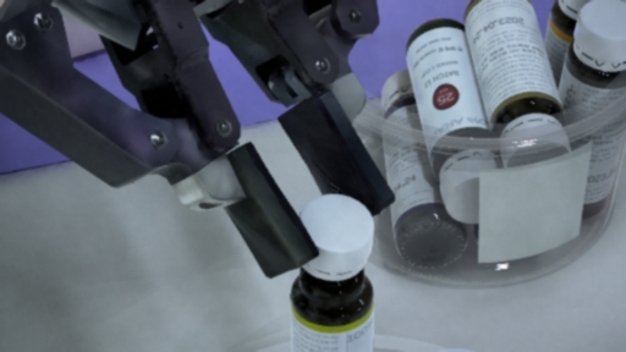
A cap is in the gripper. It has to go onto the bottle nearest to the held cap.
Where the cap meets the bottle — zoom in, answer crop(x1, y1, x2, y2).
crop(260, 200, 390, 330)
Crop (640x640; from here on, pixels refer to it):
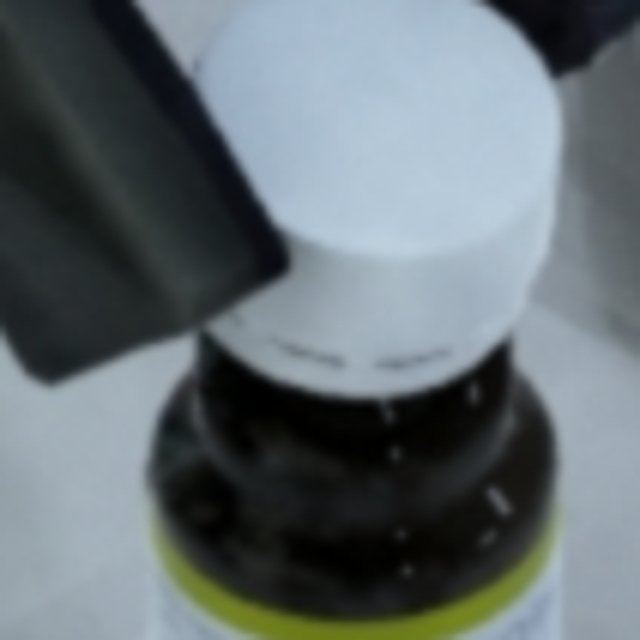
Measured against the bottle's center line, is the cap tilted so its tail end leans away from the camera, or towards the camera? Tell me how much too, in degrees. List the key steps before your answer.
If it were straight, the cap would be seen about 46° from end-on
It's seen about 39° from end-on
Its tail end leans 46 - 39 = 7° towards the camera, so its leading end points away from the camera
Answer: 7 deg towards
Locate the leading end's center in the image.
[349, 255]
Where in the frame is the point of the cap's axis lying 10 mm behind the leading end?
[370, 147]
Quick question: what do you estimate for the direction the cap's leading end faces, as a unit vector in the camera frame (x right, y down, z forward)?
[-0.11, 0.64, 0.76]
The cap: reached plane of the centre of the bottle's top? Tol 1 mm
no
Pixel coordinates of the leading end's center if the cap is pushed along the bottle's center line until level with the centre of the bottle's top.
[349, 339]
